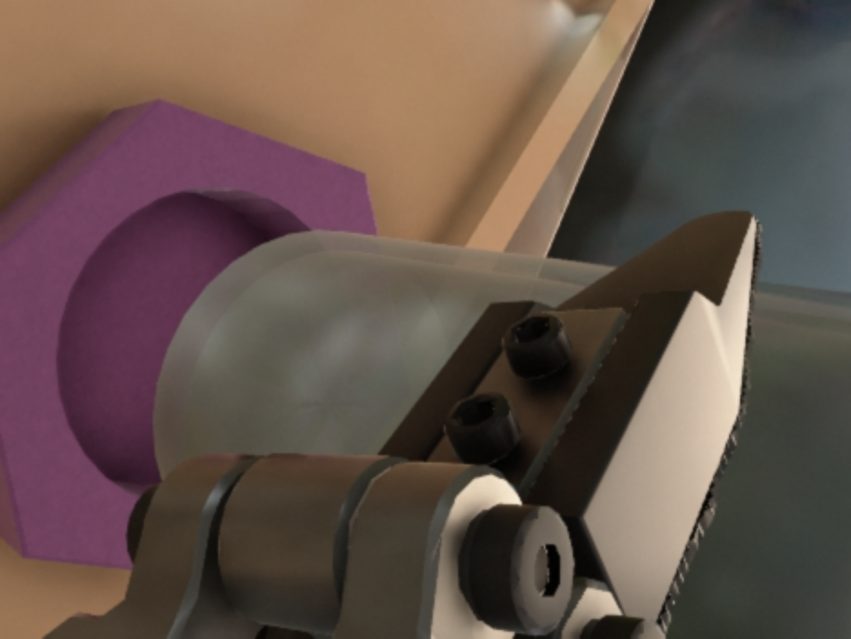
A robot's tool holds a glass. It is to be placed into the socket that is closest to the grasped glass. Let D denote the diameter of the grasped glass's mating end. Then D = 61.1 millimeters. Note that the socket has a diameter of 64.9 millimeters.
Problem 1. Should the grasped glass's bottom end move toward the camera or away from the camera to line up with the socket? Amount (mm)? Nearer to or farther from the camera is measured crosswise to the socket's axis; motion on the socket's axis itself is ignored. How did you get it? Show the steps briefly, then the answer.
Leading end at [312, 397], socket at [214, 344]
Gap along the axis ≈ 37.2 mm
Pushed straight in, it lands at [224, 374]
Its miss has a component of 16.6 px away from the camera
Scale that way ≈ 4.38 px/mm
Offset = 16.6 / 4.38 = 3.8 mm
Answer: toward, 3.8 mm
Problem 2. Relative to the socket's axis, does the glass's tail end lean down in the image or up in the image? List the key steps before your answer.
Leading end at [312, 397]
50 mm back along its center line: [486, 474]
If it were straight, that would be at [487, 442]
The difference has a component of 32.1 px down in the image
At about 7.35 px/mm, that's 32.1 / 7.35 = 4.4 mm
Its tail end leans asin(4.4 / 50) = 5° that way, so its leading end points up in the image
Answer: down
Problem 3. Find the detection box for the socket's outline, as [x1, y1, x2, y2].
[57, 188, 348, 508]
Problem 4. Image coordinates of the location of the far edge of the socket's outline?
[344, 375]
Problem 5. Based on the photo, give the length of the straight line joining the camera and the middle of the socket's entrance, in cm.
23.3 cm
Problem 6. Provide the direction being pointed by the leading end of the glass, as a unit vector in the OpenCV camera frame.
[-0.57, -0.01, 0.82]
